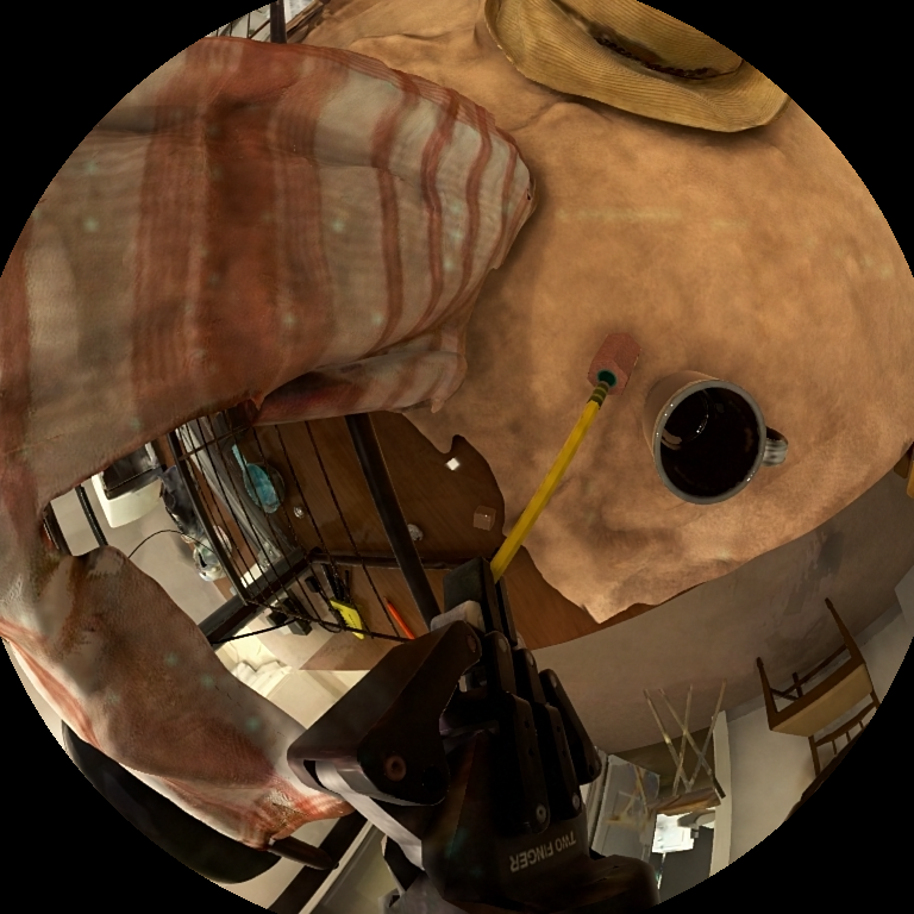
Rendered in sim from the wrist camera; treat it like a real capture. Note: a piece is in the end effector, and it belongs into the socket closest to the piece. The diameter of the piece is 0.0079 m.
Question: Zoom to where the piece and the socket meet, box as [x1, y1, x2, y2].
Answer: [550, 330, 670, 450]
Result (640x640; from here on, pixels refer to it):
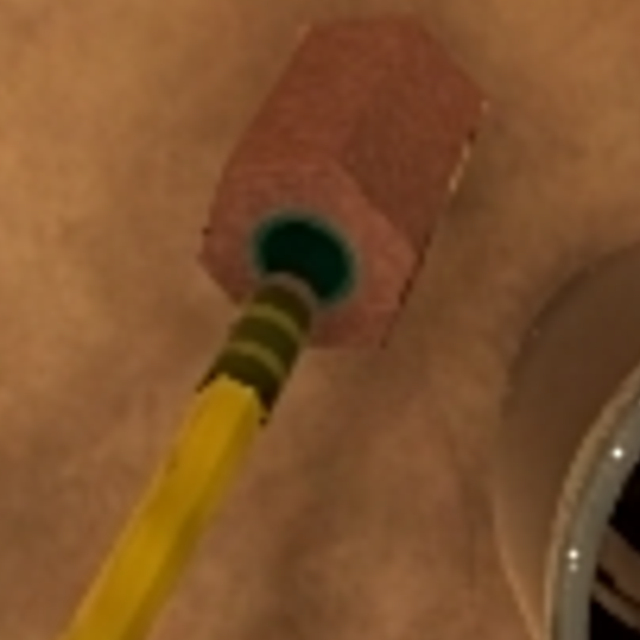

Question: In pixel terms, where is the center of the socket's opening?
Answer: [303, 260]

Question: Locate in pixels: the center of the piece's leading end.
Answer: [291, 290]

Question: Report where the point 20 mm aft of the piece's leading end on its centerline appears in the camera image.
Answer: [225, 417]

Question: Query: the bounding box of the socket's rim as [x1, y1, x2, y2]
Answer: [261, 221, 346, 298]

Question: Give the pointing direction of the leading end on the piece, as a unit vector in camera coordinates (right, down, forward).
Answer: [0.57, -0.76, 0.32]

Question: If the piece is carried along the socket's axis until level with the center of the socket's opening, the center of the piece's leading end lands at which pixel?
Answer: [317, 242]

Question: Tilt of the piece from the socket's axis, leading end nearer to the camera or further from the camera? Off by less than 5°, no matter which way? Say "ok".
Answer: nearer

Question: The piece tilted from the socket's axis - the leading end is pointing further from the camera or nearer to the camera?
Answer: nearer

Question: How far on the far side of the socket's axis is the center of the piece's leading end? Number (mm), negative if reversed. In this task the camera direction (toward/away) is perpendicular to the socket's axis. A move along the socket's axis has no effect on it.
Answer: -3.2

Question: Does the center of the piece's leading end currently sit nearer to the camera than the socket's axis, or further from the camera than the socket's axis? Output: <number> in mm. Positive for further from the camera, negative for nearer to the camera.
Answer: -3.2
